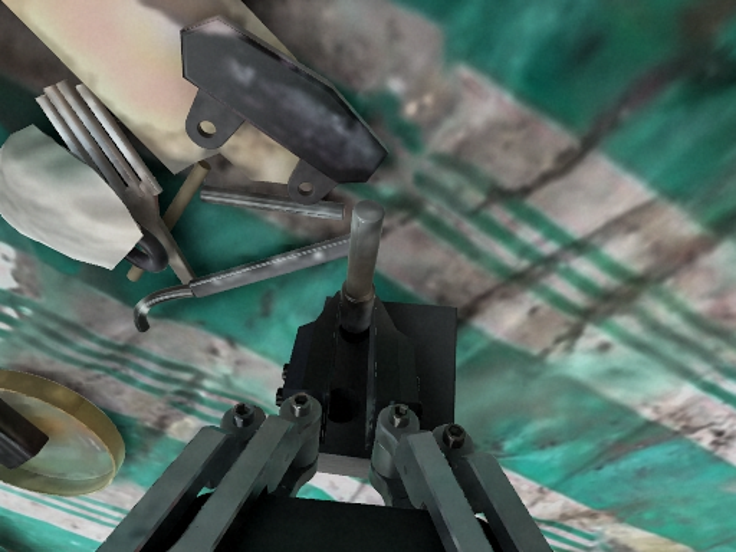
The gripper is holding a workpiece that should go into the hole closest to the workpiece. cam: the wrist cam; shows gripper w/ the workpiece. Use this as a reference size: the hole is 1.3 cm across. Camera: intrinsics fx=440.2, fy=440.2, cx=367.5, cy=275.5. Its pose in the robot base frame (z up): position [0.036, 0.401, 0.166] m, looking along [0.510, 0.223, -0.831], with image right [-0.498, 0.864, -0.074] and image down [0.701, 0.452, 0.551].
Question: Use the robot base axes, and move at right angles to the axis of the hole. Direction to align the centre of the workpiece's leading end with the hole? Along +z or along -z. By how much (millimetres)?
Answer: +z, 2 mm
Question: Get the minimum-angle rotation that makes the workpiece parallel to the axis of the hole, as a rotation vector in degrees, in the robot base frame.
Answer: [2, 1, 7]
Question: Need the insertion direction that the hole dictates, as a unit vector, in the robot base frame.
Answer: [0.79, 0.50, -0.34]
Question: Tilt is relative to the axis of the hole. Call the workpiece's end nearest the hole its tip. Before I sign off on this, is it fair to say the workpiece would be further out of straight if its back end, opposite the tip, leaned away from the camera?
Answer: No
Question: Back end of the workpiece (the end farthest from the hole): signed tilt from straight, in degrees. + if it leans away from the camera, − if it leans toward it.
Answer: -2°
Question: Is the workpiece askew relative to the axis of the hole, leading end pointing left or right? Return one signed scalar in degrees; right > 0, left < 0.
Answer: -7
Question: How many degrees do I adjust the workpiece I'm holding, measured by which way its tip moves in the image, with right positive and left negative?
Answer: 7°
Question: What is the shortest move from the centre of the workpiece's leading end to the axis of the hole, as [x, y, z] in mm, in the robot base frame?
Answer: [0.7, 0.4, 2.1]
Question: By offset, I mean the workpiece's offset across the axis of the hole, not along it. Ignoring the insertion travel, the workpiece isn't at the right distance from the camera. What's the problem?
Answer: It's too far from the camera.
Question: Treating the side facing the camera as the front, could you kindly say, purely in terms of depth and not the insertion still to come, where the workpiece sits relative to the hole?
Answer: Behind it
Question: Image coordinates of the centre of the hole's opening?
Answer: (355, 328)
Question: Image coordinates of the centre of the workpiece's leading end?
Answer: (355, 320)
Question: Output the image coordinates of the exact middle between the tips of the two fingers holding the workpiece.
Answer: (357, 296)
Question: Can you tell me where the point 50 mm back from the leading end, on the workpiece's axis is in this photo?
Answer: (363, 236)
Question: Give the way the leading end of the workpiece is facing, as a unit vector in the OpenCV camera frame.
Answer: [-0.07, 0.58, 0.81]
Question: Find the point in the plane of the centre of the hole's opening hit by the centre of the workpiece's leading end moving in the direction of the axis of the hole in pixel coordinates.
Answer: (355, 323)
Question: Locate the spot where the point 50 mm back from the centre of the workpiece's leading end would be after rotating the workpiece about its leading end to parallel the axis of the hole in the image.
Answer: (340, 234)
